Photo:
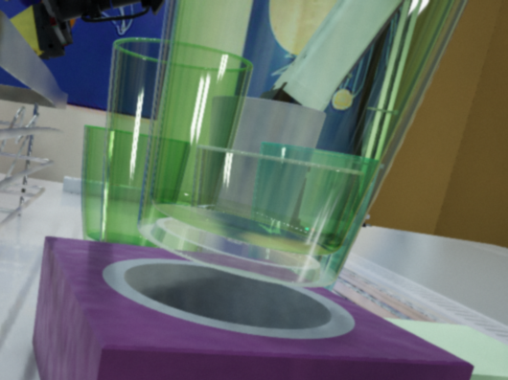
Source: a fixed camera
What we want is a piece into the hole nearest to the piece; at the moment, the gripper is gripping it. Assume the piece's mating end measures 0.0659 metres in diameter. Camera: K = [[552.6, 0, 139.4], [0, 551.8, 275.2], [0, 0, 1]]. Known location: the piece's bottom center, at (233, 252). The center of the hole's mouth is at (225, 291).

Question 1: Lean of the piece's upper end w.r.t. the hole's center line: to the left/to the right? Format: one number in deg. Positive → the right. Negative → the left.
+5

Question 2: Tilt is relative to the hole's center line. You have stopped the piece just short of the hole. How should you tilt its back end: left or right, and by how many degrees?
Left, 5°

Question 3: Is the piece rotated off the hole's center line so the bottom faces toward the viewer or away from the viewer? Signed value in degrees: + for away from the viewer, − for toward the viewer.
+1

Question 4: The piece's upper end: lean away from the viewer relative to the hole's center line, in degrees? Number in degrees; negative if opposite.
-1

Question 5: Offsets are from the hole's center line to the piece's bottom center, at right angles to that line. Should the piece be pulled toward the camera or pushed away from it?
pushed

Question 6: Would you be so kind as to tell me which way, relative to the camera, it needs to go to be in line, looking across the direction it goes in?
Away from the camera

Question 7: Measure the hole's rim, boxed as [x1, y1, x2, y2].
[123, 263, 331, 328]

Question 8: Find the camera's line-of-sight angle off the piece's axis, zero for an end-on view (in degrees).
79°

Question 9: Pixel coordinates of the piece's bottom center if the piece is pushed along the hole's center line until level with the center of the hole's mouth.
(223, 299)
